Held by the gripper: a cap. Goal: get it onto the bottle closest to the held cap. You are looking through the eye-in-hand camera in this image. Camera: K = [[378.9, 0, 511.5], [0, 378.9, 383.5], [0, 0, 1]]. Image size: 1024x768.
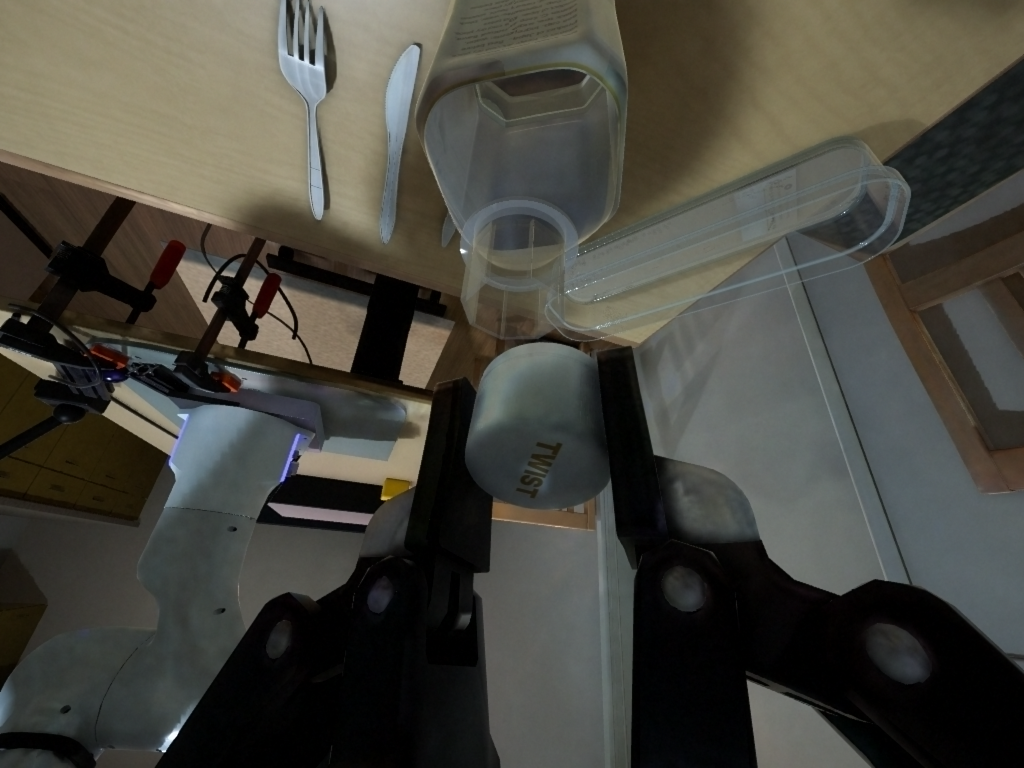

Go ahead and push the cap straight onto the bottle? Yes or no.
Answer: No. Swing the cap's tail end 4.1 degrees to the right and 22.9 degrees further from the camera, pivoting on its leading end. Shift the cap 8 mm to the left and 7 mm nearer to the camera. Then guide it straight on.
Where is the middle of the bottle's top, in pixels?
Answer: [513, 311]
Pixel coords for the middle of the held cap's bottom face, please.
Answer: [543, 397]
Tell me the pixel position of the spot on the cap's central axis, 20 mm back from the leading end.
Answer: [536, 464]
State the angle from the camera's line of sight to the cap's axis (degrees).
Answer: 42.3 degrees
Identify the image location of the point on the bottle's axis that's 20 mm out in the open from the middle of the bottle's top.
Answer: [508, 383]
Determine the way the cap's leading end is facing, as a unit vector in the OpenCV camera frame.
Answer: [0.13, -0.64, 0.75]
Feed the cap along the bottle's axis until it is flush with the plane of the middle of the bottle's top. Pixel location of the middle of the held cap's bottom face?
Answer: [545, 329]
